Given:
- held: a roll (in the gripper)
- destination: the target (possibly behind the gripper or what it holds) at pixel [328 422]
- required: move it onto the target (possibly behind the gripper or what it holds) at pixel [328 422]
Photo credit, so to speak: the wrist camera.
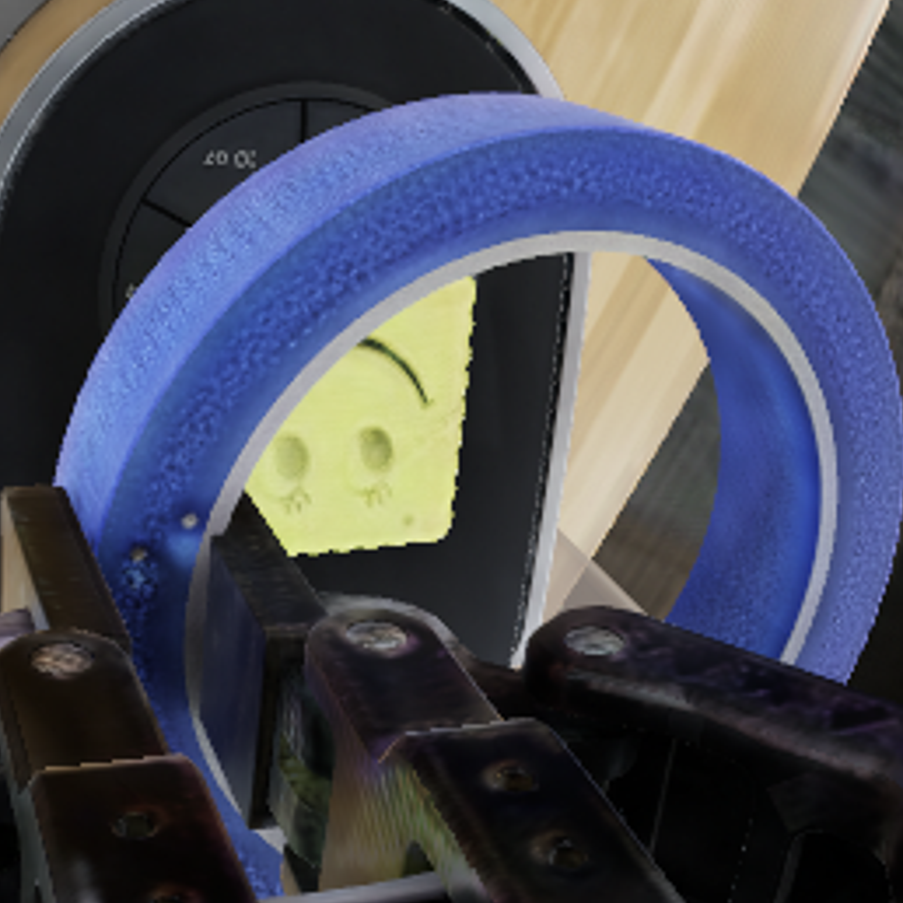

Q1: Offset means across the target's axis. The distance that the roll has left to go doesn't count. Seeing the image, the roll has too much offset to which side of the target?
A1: The left
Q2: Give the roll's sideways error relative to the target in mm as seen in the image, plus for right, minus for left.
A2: -8.5 mm
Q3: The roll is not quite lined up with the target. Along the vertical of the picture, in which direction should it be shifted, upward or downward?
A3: Downward
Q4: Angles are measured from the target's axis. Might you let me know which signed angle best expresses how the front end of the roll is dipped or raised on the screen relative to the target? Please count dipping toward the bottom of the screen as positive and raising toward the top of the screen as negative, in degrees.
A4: +2.8°
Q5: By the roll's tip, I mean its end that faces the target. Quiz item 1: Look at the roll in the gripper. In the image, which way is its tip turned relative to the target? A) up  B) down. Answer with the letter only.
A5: B
